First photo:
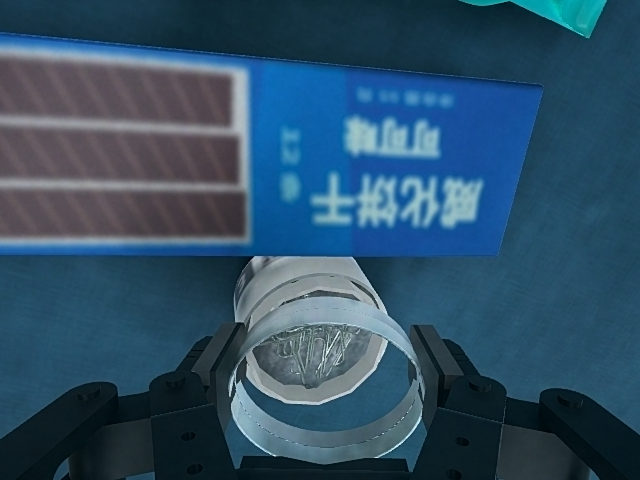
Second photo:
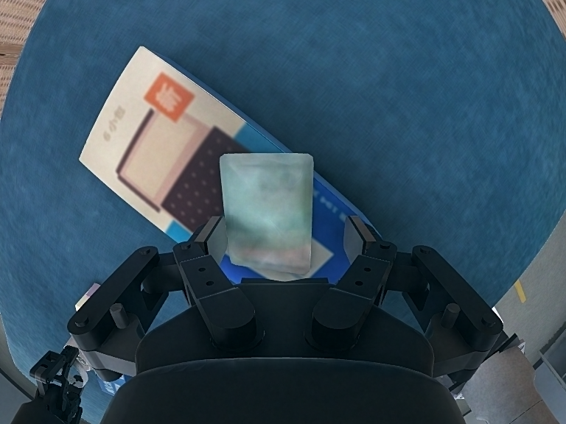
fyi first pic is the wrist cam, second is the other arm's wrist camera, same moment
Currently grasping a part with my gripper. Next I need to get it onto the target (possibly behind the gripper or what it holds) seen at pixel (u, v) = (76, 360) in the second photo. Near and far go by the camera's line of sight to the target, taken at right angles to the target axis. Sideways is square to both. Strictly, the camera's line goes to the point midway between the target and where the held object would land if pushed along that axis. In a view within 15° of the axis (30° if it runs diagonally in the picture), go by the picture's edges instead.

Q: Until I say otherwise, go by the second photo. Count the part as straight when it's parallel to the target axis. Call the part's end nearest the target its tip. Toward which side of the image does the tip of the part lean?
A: Right
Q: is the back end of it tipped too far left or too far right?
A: left
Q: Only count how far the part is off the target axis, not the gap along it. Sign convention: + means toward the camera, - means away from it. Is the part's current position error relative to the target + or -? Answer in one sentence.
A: The error is +.
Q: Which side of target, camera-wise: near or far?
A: Near.
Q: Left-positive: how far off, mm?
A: -1.9 mm
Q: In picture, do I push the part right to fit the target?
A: No
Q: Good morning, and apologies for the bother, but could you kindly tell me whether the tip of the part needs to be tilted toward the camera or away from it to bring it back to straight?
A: Toward
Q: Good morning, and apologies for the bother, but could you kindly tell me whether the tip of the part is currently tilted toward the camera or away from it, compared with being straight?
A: Away
